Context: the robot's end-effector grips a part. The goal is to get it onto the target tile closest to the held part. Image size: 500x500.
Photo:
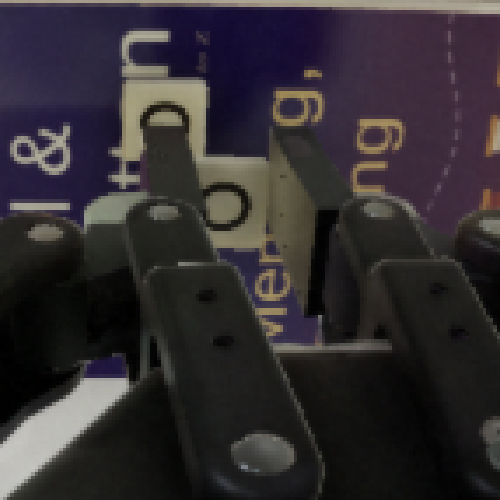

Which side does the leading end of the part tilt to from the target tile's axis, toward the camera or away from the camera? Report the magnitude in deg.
Unclear from this view: somewhere between 18° toward and 10° away. A closer look or another angle would help.

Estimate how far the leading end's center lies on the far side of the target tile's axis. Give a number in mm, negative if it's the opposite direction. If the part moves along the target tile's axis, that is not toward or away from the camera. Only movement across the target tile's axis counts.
11

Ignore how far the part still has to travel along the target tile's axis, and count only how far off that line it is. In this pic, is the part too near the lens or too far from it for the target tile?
Too far

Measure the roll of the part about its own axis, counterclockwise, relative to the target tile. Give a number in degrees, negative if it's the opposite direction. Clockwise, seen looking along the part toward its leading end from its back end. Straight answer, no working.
-1
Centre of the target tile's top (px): (165, 124)
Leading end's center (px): (219, 199)
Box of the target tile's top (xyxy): [122, 83, 209, 163]
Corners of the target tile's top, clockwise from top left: (124, 83), (209, 83), (204, 162), (122, 163)
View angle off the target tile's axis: 21°
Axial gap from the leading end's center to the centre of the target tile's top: 23 mm
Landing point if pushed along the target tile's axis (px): (205, 158)
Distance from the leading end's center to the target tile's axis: 13 mm
